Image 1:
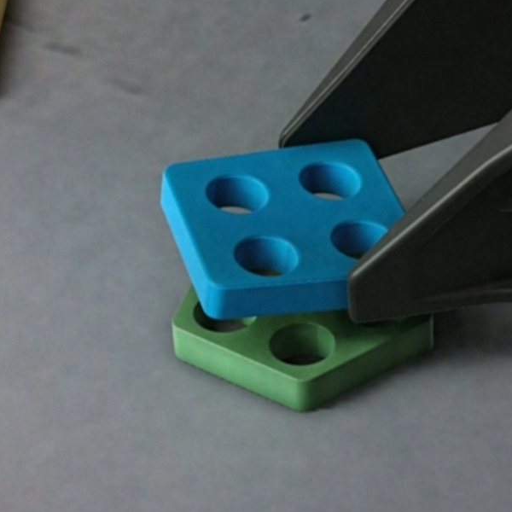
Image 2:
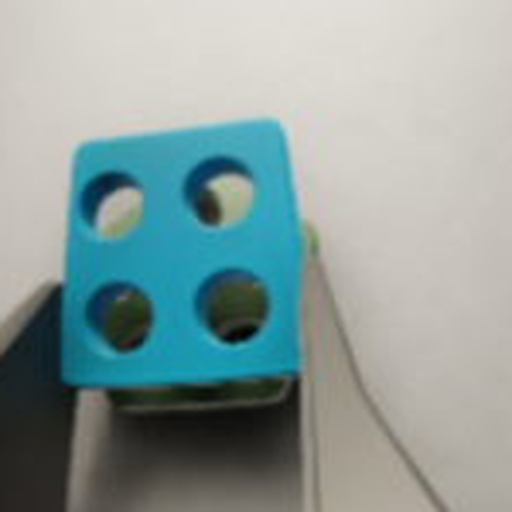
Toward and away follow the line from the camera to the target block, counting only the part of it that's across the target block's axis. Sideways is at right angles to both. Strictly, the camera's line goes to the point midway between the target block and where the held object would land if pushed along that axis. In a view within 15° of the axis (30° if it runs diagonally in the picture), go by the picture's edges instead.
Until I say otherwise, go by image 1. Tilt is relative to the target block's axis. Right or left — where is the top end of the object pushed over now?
It is pushed over to the right.
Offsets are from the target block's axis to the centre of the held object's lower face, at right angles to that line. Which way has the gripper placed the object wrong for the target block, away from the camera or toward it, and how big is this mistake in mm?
Away from the camera, 1.2 mm.
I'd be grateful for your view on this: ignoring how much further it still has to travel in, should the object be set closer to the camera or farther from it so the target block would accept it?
closer
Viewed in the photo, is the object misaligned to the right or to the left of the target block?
Left
